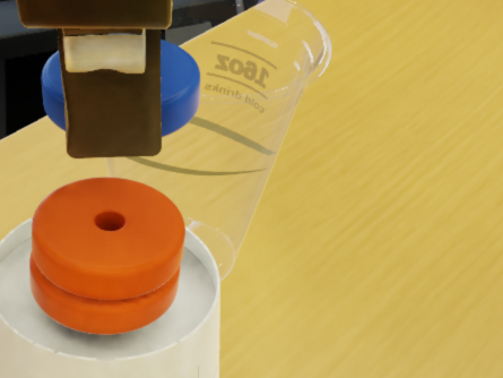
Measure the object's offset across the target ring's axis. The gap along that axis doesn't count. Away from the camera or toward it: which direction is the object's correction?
Toward the camera.

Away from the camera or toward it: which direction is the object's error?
Away from the camera.

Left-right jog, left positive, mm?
1.1 mm

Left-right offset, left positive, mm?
-1.1 mm

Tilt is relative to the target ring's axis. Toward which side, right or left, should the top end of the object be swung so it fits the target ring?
right

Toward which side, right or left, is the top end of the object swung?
left

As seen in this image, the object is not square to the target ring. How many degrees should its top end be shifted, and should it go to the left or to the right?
5 degrees, to the right
